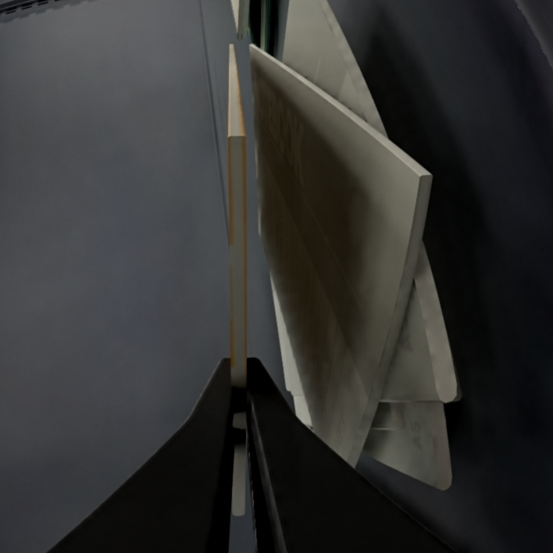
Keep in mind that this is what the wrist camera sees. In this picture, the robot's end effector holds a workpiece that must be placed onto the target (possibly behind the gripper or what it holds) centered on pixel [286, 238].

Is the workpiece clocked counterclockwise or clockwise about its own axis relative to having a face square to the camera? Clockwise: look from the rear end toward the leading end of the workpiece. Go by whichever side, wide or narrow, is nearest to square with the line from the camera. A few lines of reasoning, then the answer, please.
Across its leading end, its midline runs from (235, 60) to (240, 336)
Square to the camera, that would run from (235, 71) to (242, 374)
So it's rolled about 29° clockwise
Final answer: clockwise
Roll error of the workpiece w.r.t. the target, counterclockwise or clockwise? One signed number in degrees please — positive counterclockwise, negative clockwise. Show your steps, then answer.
Across its leading end, its midline runs from (235, 60) to (240, 336)
Matched to the target, that would run from (236, 61) to (240, 333)
So it's rolled about 2° counterclockwise
Final answer: 2
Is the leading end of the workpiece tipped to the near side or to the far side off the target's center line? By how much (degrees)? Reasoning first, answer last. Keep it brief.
If it were straight, the workpiece would be seen about 86° from end-on
It's seen about 89° from end-on
Its rear end leans 89 - 86 = 3° to the far side, so its leading end points to the near side
Final answer: near side, 3 degrees
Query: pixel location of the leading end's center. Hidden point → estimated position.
(239, 223)
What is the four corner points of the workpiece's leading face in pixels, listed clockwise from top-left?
(233, 44), (245, 135), (244, 515), (238, 239)
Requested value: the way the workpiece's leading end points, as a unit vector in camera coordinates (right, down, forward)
[1.00, -0.02, -0.02]
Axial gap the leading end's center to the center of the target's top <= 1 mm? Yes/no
no
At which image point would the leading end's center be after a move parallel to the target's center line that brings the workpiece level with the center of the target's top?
(286, 217)
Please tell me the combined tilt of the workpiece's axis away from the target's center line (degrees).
6 degrees
